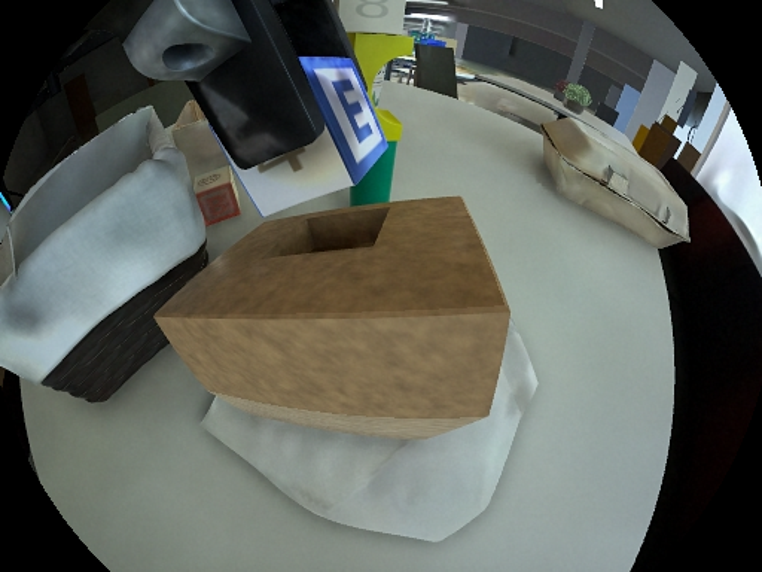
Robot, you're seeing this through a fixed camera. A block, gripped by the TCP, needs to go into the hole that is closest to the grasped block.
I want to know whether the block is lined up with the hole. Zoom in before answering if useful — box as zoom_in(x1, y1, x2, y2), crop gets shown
zoom_in(210, 90, 450, 330)
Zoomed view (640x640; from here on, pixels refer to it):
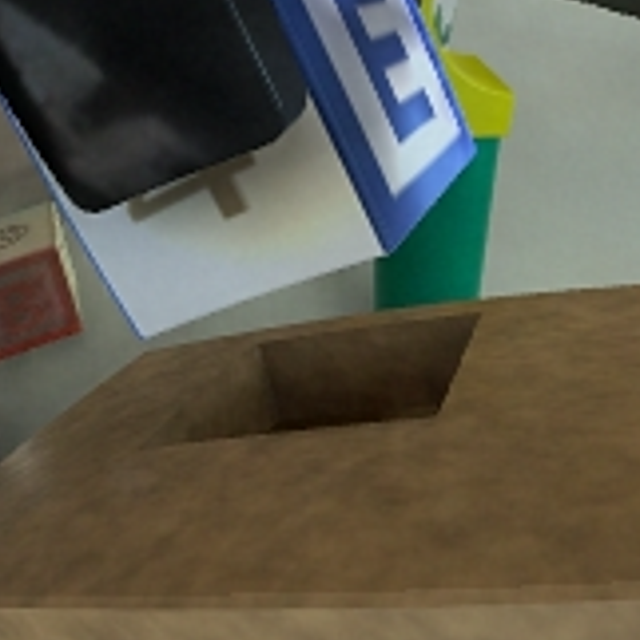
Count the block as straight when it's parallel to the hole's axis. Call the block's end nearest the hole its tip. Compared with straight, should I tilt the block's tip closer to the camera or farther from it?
Closer to the camera.
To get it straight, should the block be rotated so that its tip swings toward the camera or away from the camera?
Toward the camera
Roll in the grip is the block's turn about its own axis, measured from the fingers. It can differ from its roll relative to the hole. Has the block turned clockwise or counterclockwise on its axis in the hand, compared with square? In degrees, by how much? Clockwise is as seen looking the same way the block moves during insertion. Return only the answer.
1° clockwise
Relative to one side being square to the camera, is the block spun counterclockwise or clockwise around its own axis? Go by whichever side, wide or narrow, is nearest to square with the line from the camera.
Clockwise
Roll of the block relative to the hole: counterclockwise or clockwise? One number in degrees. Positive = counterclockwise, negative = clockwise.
-8
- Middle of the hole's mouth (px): (324, 370)
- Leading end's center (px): (316, 236)
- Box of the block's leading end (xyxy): [138, 153, 480, 343]
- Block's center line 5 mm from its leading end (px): (295, 194)
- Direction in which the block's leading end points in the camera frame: [0.36, 0.72, 0.60]
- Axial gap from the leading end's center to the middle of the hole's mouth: 14.8 mm
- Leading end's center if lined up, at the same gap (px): (292, 241)
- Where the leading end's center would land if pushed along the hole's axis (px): (346, 365)
